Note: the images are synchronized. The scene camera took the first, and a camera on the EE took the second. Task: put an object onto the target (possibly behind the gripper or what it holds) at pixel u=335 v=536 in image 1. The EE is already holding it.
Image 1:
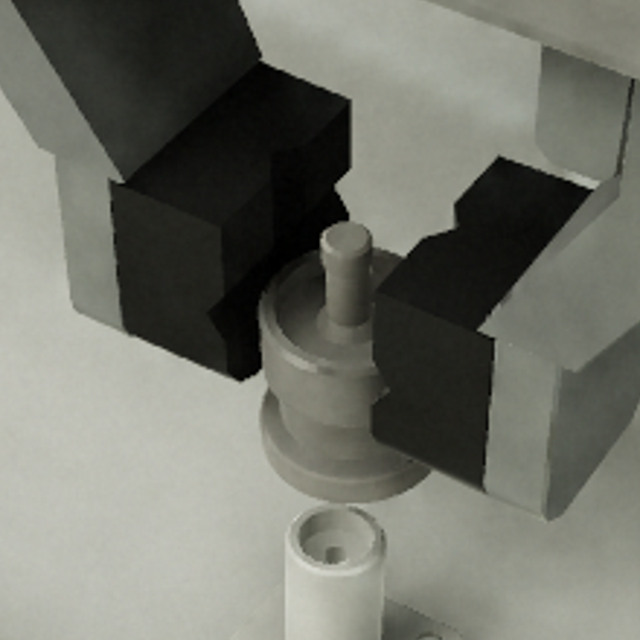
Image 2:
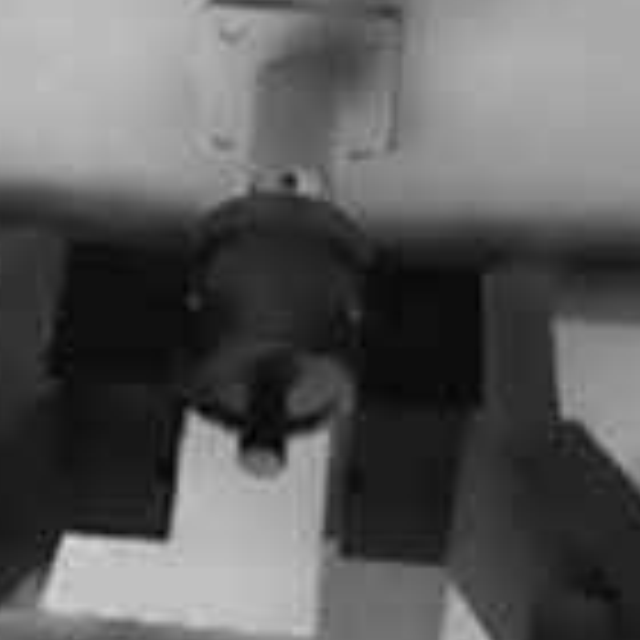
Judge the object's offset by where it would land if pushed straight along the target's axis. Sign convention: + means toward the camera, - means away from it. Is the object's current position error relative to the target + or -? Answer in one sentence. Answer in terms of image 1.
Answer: The error is -.

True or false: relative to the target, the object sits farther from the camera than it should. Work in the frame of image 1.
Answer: True

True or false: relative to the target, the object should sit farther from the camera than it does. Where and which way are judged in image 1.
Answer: False

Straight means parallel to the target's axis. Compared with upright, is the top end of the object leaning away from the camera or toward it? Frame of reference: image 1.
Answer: toward

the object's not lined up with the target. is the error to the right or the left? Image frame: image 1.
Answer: to the right

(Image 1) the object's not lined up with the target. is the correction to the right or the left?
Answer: to the left

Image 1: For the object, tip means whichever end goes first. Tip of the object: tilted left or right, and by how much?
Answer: Right by 3°
